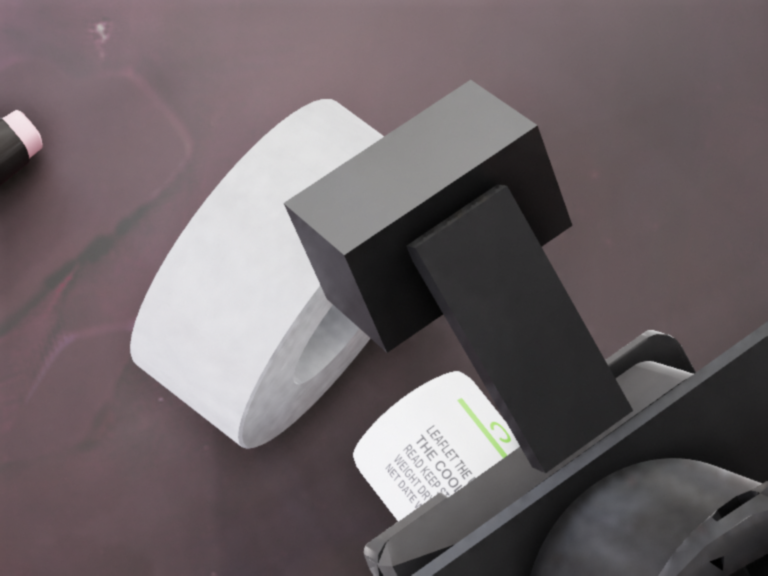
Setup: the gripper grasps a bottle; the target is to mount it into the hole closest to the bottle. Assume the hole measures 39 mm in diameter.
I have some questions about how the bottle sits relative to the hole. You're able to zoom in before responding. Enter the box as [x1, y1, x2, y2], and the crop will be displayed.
[150, 180, 510, 540]
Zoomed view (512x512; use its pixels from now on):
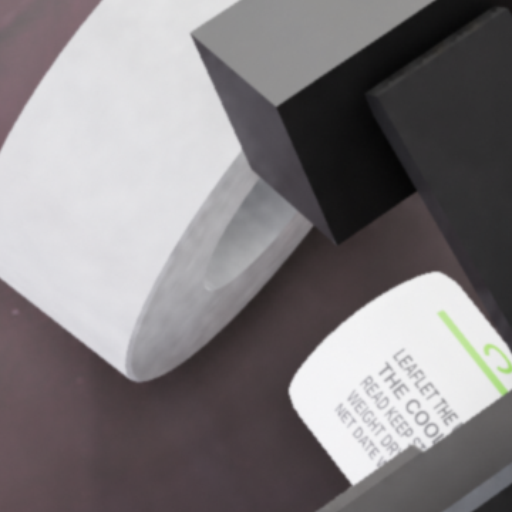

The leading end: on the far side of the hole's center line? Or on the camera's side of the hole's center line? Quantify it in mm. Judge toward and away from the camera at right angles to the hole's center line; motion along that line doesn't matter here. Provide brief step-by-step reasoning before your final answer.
Leading end at (364, 332), hole at (280, 194)
Gap along the axis ≈ 24.5 mm
Pushed straight in, it lands at (246, 242)
Its miss has a component of 2.4 px away from the camera
Scale that way ≈ 1.28 px/mm
Offset = 2.4 / 1.28 = 1.9 mm
Answer: far side, 1.9 mm

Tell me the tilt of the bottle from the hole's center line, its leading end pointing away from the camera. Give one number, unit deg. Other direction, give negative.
5

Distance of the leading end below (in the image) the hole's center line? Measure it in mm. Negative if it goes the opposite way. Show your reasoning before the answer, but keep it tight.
Leading end at (364, 332), hole at (280, 194)
Gap along the axis ≈ 24.5 mm
Pushed straight in, it lands at (246, 242)
Its miss has a component of 58.3 px down in the image
Scale that way ≈ 6.14 px/mm
Offset = 58.3 / 6.14 = 9.5 mm
Answer: 9.5

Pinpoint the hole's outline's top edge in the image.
(352, 98)

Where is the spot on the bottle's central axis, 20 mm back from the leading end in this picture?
(439, 427)

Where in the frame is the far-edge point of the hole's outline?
(298, 209)

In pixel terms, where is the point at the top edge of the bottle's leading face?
(441, 269)

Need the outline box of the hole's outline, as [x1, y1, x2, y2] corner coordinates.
[204, 97, 354, 290]

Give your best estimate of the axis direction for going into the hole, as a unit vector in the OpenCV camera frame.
[-0.78, -0.59, 0.20]

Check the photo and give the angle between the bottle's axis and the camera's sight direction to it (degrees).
76°

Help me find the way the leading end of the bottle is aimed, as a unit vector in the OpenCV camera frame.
[-0.60, -0.75, 0.29]
